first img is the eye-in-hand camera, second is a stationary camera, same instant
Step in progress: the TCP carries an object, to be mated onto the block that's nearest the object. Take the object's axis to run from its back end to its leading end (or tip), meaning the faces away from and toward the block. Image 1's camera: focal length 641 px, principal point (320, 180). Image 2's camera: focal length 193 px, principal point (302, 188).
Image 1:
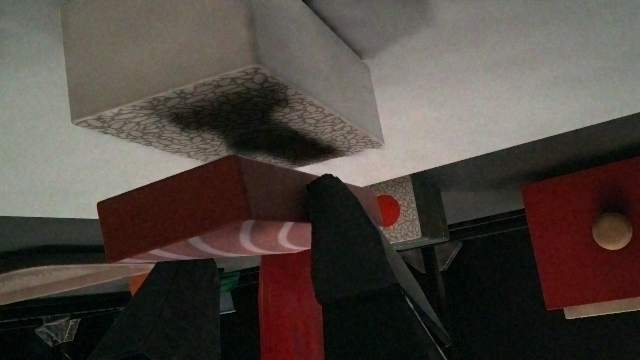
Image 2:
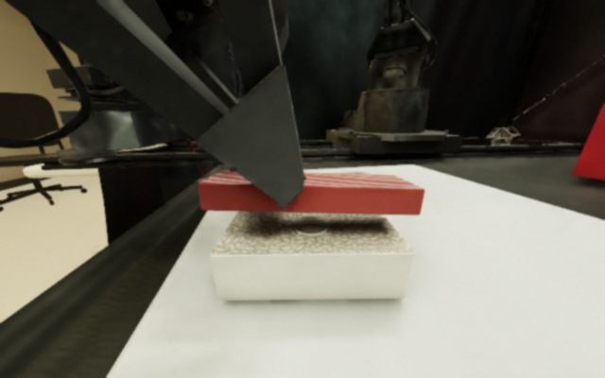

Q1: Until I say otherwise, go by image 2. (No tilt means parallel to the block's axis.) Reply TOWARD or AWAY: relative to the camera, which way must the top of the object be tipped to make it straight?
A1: TOWARD
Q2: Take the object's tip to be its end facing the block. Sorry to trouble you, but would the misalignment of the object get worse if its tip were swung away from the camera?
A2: No
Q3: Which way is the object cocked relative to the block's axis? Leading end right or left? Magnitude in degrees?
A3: Left, 2 deg
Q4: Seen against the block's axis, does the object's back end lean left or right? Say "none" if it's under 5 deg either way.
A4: none
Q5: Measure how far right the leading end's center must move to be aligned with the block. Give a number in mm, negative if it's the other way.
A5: 0.0
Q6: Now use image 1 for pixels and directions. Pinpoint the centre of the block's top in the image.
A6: (260, 145)
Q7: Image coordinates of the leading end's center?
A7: (268, 194)
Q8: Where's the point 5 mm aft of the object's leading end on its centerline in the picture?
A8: (274, 218)
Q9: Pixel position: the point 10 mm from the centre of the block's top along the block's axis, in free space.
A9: (268, 193)
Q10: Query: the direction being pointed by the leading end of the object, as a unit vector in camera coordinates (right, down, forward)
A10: [-0.25, -0.95, 0.17]
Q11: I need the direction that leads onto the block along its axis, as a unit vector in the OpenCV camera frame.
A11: [-0.18, -0.97, 0.19]
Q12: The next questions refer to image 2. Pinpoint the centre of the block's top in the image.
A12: (310, 224)
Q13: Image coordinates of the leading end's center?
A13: (310, 201)
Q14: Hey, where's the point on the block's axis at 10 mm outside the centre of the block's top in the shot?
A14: (310, 202)
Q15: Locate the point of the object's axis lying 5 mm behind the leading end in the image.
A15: (311, 189)
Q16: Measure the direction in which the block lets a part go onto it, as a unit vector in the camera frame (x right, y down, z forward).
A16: [0.00, 0.94, 0.33]
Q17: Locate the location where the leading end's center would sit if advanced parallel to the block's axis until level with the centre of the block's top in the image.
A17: (310, 224)
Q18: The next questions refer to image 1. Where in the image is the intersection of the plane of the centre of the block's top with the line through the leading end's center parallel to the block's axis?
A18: (260, 145)
